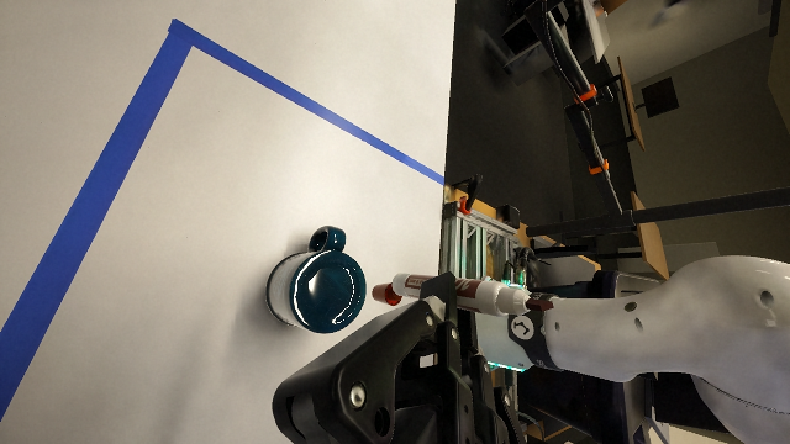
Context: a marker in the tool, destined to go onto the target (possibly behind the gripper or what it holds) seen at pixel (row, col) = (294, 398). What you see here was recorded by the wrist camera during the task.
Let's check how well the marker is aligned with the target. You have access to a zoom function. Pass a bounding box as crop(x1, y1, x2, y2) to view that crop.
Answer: crop(350, 240, 480, 370)
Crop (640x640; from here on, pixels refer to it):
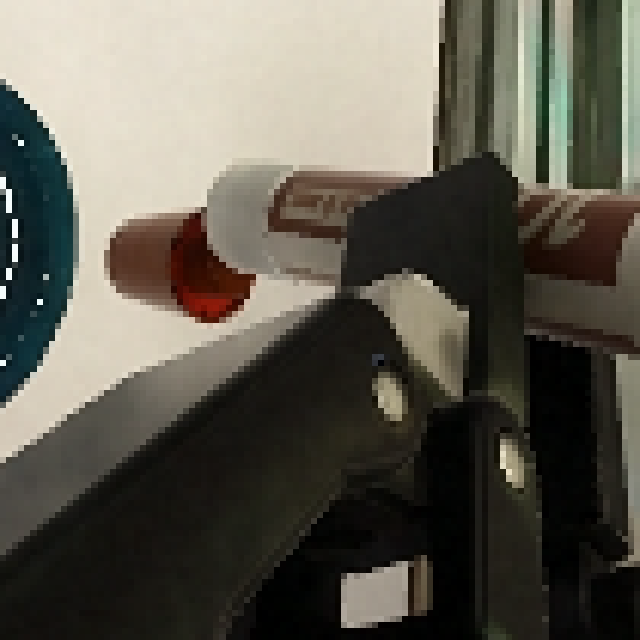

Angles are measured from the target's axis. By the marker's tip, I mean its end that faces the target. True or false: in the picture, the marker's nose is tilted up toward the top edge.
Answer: True

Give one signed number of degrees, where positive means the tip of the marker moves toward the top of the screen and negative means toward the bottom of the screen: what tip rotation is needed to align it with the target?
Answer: -4

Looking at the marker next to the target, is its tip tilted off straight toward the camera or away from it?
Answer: Its tip is tilted off away from the camera.

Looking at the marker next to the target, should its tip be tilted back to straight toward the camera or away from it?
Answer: Its tip should be tilted back toward the camera.

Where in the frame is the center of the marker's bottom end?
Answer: x=250, y=214

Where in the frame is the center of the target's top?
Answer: x=235, y=266

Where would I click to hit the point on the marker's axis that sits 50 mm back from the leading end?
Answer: x=467, y=248

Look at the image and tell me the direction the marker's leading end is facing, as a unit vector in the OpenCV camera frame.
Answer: [-0.54, 0.12, 0.83]

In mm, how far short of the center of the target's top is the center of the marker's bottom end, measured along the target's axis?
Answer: 3.1 mm

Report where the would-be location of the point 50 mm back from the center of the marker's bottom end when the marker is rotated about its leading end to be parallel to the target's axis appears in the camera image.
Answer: x=492, y=221

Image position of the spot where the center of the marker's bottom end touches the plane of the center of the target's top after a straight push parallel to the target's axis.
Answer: x=238, y=214

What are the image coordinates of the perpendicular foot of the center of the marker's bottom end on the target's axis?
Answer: x=247, y=267
